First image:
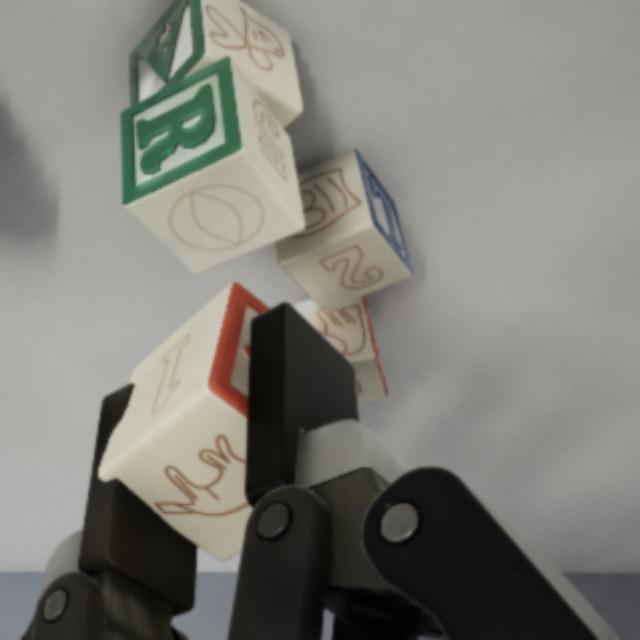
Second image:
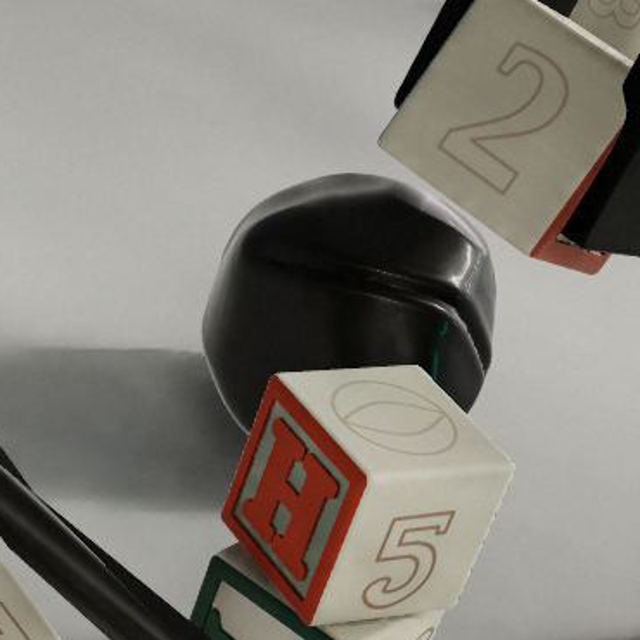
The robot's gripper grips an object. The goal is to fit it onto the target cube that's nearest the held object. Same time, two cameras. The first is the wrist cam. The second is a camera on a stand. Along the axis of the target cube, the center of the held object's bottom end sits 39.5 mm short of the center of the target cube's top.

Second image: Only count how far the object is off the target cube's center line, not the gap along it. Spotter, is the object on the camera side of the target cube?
Yes
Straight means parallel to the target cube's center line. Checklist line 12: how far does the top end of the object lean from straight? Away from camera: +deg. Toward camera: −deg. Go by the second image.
17°
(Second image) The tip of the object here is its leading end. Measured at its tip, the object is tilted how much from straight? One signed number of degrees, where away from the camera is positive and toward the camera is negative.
-17°
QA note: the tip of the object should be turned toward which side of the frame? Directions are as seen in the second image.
Right
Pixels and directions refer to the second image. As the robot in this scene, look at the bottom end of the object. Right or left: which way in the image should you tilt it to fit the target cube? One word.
right
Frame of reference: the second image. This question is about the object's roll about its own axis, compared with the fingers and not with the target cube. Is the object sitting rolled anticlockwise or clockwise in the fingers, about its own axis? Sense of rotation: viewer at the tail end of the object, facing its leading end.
Anticlockwise
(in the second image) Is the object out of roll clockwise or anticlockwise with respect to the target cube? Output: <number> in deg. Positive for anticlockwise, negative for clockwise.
20
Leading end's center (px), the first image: (240, 369)
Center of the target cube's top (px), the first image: (216, 219)
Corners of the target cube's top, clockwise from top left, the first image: (119, 206), (242, 147), (308, 231), (194, 279)
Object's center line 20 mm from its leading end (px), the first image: (225, 442)
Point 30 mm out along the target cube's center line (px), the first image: (227, 332)
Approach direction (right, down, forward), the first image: [-0.05, -0.81, 0.58]
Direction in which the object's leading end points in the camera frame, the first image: [0.18, -0.60, 0.78]
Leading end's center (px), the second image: (485, 212)
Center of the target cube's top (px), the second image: (394, 417)
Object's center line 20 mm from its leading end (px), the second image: (562, 102)
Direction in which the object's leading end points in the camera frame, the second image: [-0.52, 0.81, 0.26]
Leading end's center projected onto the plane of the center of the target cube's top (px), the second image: (401, 424)
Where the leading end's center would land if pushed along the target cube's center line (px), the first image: (223, 215)
